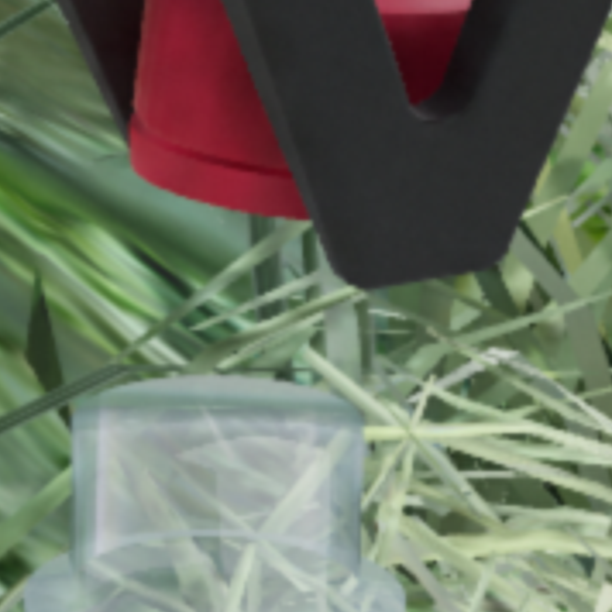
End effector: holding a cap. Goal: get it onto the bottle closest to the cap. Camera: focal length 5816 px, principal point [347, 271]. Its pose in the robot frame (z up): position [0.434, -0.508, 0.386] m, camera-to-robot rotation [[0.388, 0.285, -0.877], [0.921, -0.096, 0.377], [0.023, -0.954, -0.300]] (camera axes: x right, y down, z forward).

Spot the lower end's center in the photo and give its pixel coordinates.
[314, 177]

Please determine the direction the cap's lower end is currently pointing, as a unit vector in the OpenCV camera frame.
[-0.10, 0.96, 0.25]

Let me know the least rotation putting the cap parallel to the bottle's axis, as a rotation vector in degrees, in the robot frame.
[5, 1, 0]

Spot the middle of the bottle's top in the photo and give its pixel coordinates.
[217, 421]

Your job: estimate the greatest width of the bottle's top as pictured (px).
292 px

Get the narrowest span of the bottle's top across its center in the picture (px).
95 px

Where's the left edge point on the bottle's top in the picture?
[69, 418]

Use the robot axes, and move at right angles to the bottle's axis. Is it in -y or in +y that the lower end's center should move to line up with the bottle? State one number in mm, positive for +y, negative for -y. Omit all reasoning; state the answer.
-9

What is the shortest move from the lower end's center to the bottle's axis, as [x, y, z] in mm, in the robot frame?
[1.8, -9.3, 0.0]

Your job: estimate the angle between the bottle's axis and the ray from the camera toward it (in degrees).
71.1°

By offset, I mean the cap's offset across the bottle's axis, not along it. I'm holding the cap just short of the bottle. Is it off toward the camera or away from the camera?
It's off away from the camera.

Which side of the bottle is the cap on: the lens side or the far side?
the far side

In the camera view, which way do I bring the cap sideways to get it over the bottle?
To the left

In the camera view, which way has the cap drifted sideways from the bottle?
To the right

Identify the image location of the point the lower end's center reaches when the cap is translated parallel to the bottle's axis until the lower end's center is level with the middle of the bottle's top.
[309, 403]

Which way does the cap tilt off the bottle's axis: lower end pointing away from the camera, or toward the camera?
toward

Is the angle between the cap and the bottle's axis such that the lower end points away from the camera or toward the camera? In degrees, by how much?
toward, 3.0°

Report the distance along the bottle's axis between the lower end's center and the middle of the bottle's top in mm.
20 mm
